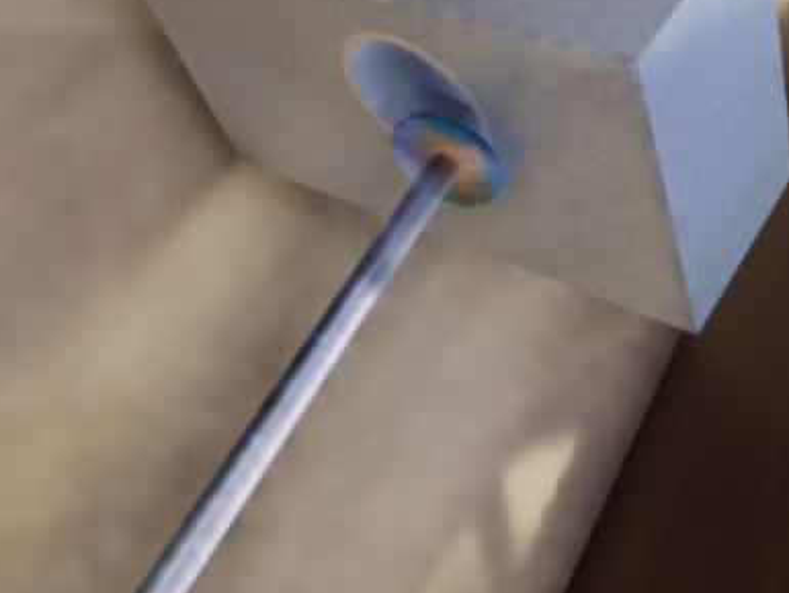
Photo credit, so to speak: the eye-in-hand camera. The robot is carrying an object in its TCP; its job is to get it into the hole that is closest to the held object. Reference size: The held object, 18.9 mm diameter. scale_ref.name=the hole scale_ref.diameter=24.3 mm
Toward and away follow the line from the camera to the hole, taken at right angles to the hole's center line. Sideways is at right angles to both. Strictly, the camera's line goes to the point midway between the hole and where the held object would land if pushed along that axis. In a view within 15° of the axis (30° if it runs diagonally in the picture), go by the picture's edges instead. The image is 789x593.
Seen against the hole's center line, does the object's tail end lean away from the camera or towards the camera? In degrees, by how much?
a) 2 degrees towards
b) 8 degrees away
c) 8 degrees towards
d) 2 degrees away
c

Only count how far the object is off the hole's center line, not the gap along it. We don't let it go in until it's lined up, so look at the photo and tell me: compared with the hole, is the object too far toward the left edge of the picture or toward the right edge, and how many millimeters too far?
Toward the right edge, 9.2 mm

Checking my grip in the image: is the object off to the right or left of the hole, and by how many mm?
Right, 9.2 mm

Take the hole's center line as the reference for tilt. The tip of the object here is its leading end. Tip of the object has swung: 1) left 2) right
1

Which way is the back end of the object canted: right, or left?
It's canted right.
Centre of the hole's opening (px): [415, 102]
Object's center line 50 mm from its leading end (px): [269, 428]
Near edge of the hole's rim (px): [439, 70]
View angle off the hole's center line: 62 degrees
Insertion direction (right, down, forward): [0.54, -0.69, 0.48]
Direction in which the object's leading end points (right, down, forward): [0.44, -0.68, 0.58]
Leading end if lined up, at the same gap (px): [406, 113]
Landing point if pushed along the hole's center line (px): [458, 145]
